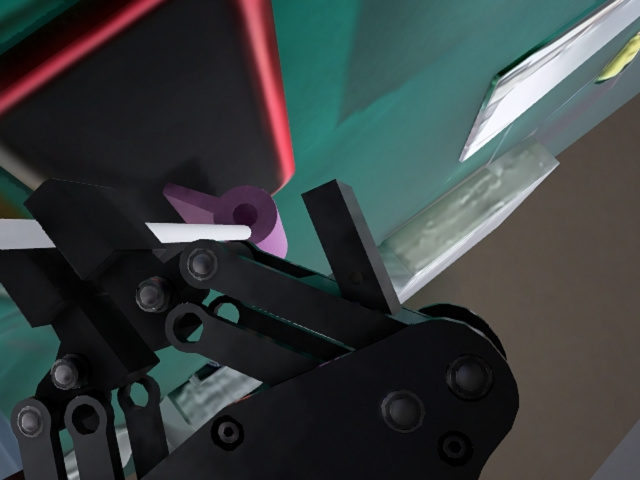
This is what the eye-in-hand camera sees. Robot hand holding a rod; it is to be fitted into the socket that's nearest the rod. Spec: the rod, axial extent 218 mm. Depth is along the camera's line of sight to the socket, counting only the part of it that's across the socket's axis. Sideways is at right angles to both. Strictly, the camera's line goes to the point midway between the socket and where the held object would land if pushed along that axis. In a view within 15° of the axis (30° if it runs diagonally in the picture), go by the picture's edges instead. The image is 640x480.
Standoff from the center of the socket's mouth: 2 mm
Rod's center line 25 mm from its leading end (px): (218, 232)
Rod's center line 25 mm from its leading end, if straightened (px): (232, 209)
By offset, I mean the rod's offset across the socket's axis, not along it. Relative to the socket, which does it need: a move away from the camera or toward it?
away
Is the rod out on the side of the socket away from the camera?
No
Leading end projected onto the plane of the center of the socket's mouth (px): (245, 233)
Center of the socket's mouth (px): (245, 215)
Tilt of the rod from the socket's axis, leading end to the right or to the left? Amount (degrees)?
16 deg right
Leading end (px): (245, 232)
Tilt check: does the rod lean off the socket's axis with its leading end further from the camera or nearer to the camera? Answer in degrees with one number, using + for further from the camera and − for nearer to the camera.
10
